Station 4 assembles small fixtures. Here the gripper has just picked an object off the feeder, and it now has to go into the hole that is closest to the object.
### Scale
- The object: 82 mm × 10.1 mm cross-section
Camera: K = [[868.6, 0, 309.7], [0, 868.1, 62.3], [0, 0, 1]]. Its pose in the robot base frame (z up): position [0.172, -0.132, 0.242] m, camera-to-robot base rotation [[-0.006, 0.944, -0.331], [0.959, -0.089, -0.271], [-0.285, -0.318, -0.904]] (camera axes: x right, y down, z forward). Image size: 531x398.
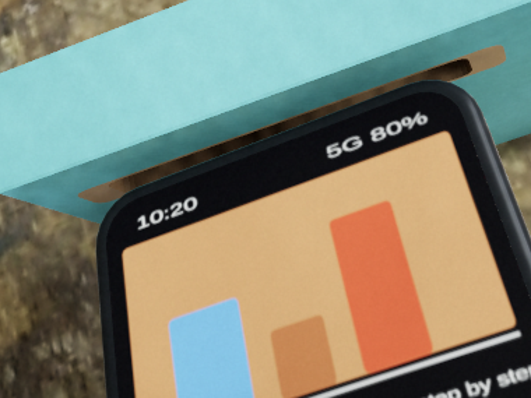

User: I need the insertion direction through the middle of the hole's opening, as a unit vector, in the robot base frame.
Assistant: [-0.96, -0.27, 0.00]
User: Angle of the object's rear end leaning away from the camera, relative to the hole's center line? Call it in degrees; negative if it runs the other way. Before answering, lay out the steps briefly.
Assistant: If it were straight, the object would be seen about 72° from end-on
It's seen about 60° from end-on
Its rear end leans 72 - 60 = 12° nearer to the camera, so its leading end points further from the camera
So: -12
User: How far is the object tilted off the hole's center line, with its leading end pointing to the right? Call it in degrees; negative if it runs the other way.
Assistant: 2
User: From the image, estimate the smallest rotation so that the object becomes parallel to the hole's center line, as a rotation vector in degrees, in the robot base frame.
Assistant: [-3, 11, -1]
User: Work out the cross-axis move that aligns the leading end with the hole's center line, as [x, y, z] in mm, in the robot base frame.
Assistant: [-0.2, 0.8, -8.3]
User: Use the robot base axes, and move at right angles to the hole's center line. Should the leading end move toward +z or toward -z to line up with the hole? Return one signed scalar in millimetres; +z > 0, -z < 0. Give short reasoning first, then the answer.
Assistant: Move to the right ≈ 2.8 mm, along [-0.26, 0.93, -0.24]
Move further from the camera ≈ 7.9 mm, along [0.07, -0.23, -0.97]
z: 2.8 × -0.24 + 7.9 × -0.97 = -8.3 mm
So: -8.3
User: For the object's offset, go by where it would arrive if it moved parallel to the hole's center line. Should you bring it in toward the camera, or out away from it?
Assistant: Out away from it
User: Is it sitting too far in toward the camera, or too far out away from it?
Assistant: Too far in toward the camera
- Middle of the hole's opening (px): (286, 129)
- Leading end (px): (276, 143)
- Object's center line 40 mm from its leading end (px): (318, 334)
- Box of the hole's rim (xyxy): [109, 60, 470, 192]
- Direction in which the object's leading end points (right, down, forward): [-0.21, -0.80, 0.57]
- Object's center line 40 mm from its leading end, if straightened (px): (327, 341)
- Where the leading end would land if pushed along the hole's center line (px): (270, 120)
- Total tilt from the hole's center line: 12 deg
